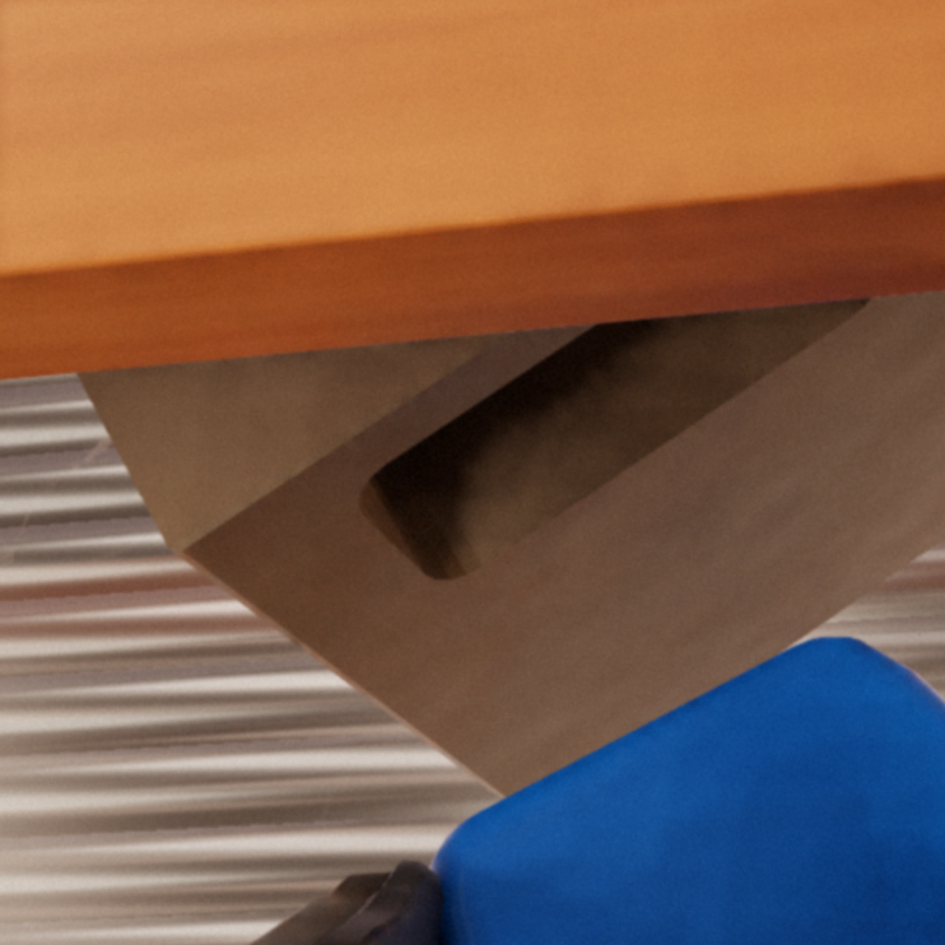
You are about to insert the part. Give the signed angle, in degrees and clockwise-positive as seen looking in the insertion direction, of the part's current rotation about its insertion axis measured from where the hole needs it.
+13°

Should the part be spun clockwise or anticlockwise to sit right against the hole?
anticlockwise

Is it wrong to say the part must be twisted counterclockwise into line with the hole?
No

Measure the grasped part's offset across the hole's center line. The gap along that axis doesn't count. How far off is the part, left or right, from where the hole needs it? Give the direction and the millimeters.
15.8 mm left

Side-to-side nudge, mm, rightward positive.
15.8 mm

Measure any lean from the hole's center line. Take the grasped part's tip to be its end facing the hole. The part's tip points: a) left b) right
b

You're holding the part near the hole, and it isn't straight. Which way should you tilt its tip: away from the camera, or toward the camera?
toward

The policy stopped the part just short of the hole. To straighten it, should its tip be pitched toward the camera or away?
Its tip should be pitched toward the camera.

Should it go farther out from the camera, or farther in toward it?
Farther in toward the camera, 4.7 mm.
